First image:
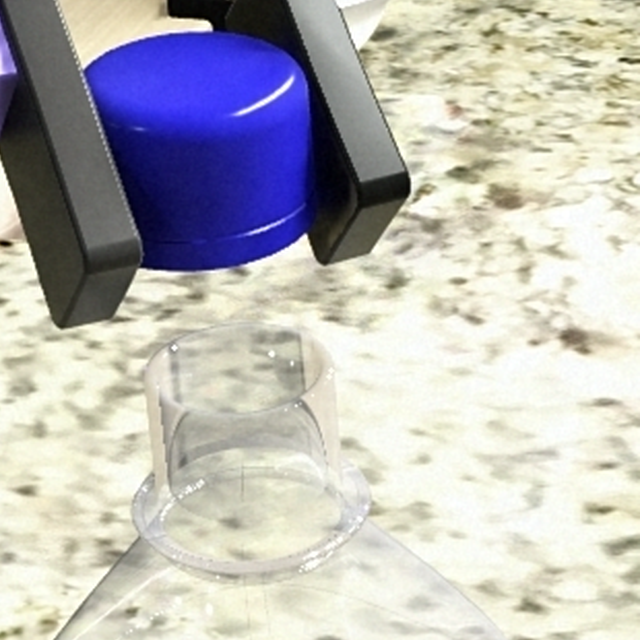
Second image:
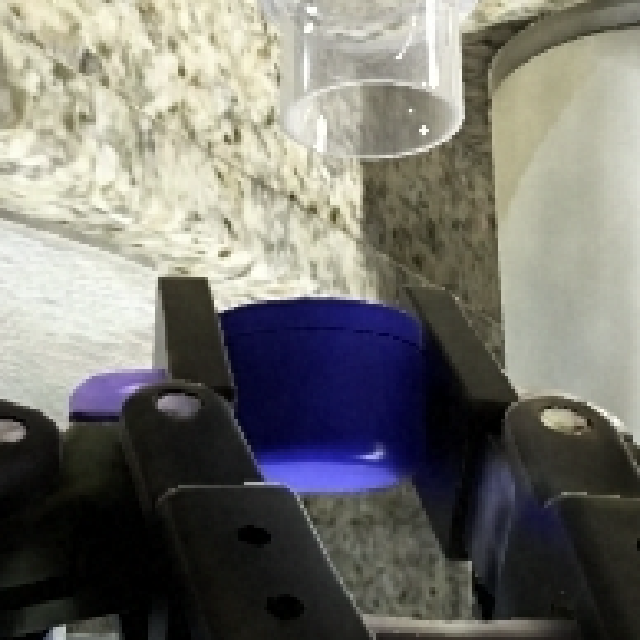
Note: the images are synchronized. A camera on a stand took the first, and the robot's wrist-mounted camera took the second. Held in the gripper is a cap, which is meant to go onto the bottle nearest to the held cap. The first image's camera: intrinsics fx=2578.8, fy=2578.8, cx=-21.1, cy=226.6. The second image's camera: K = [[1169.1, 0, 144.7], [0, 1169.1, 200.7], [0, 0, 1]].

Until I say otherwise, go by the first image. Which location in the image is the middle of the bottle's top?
[238, 369]
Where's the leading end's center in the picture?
[195, 216]
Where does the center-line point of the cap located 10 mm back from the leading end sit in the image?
[190, 143]
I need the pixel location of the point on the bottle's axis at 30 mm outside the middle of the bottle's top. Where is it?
[219, 167]
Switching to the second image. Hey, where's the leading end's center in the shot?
[309, 330]
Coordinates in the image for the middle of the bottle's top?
[370, 120]
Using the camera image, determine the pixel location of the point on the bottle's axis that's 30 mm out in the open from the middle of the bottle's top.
[374, 326]
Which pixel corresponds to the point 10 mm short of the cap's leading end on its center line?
[311, 402]
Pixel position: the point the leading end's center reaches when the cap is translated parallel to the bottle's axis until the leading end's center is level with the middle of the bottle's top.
[310, 142]
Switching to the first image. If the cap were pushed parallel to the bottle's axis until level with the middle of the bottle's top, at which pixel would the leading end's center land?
[214, 412]
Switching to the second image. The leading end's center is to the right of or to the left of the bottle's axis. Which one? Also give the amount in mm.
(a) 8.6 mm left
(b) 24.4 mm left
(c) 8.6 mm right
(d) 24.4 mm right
a
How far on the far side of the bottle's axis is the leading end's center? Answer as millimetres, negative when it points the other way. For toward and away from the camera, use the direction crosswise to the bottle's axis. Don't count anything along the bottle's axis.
6.7
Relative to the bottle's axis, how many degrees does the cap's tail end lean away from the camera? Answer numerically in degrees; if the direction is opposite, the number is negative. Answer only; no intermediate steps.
1
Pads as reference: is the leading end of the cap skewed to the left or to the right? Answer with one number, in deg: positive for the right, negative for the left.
0
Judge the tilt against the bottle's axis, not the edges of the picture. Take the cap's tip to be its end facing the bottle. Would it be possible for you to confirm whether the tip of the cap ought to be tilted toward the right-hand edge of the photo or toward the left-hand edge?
It ought to be tilted toward the right-hand edge.
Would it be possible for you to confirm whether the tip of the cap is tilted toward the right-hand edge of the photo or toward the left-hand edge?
It is tilted toward the left-hand edge.
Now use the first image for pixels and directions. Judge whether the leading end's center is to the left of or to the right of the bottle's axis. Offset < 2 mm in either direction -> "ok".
left
